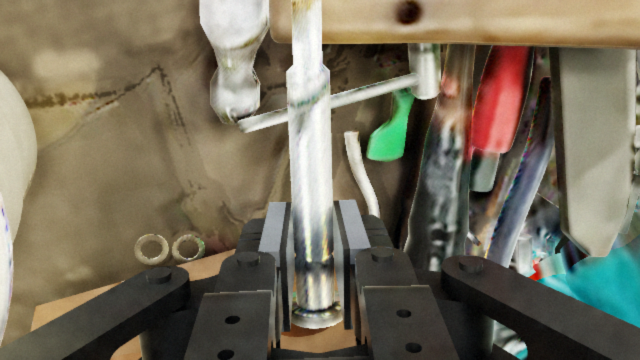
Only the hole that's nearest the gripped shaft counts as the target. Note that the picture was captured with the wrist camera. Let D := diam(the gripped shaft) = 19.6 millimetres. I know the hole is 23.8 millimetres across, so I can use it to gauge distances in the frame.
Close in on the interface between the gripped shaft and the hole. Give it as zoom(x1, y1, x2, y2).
zoom(150, 50, 460, 360)
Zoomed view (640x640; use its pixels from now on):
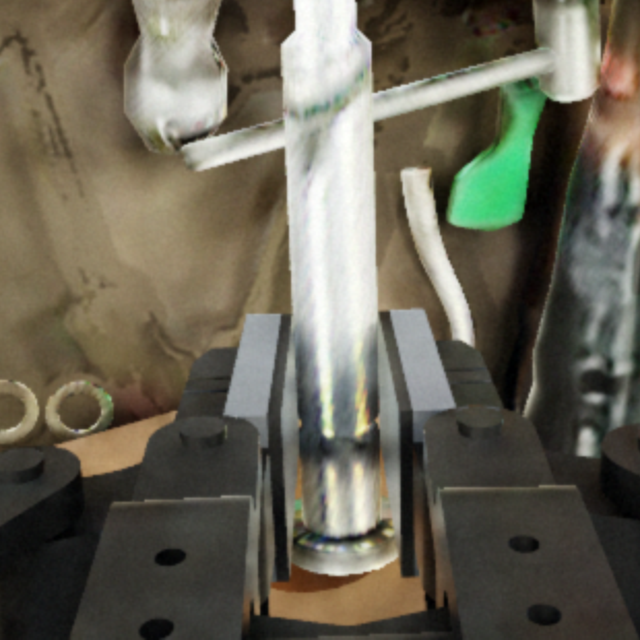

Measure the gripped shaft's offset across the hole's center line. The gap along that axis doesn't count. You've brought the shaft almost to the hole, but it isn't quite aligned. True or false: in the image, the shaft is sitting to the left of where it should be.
False

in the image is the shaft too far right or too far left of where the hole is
too far right

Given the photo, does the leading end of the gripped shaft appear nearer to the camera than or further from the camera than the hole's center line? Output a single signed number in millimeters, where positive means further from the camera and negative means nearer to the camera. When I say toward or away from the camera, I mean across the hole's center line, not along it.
-3.2

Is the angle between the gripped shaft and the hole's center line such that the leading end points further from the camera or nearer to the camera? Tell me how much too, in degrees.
nearer, 2 degrees

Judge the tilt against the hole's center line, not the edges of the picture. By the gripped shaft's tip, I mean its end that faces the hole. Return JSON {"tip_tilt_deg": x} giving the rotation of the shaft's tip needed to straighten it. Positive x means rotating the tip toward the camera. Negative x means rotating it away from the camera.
{"tip_tilt_deg": -2}

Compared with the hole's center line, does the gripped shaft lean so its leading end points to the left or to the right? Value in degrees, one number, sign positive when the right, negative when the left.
-6

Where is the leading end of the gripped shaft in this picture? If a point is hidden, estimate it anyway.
[342, 544]

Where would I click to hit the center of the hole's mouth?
[318, 545]

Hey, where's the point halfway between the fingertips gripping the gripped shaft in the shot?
[338, 392]

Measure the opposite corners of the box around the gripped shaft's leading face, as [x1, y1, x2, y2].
[279, 512, 406, 580]

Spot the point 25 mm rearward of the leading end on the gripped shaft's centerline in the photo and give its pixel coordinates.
[337, 393]

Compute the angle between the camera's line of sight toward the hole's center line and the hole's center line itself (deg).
58 degrees

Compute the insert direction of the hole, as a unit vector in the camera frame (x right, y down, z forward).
[0.12, 0.94, 0.31]

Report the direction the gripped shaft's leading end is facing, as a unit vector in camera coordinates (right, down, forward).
[0.03, 0.96, 0.28]

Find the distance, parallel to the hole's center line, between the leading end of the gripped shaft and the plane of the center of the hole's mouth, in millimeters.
1.5 mm

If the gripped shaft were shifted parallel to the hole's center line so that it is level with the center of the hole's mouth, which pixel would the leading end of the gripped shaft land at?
[344, 553]

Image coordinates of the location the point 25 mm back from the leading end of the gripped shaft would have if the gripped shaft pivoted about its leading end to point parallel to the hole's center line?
[321, 396]

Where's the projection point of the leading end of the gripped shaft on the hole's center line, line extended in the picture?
[316, 537]
